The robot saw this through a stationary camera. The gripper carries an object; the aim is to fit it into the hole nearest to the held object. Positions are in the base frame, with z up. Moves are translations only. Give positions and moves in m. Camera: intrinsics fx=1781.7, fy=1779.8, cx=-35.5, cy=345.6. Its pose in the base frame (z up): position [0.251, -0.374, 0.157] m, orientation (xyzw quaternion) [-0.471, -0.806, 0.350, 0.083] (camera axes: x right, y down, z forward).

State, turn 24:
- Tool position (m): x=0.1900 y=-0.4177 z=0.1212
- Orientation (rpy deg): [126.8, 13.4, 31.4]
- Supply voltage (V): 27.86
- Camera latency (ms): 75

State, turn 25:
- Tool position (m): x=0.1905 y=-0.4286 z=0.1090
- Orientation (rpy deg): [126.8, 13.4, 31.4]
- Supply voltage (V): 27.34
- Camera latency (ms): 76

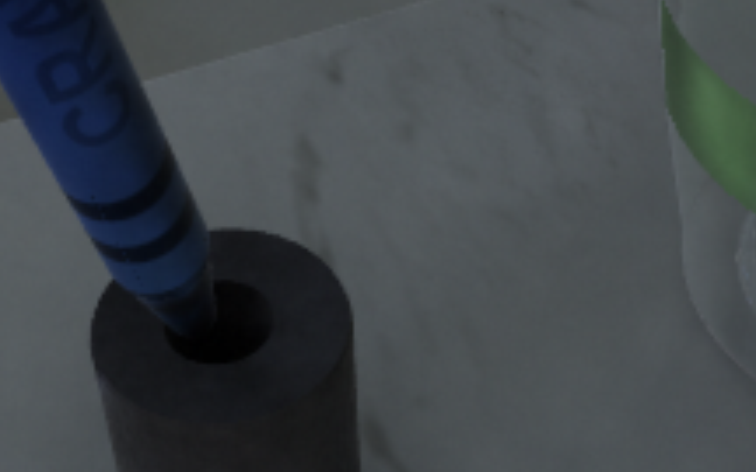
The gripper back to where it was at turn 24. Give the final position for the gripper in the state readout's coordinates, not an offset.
x=0.1900 y=-0.4177 z=0.1212
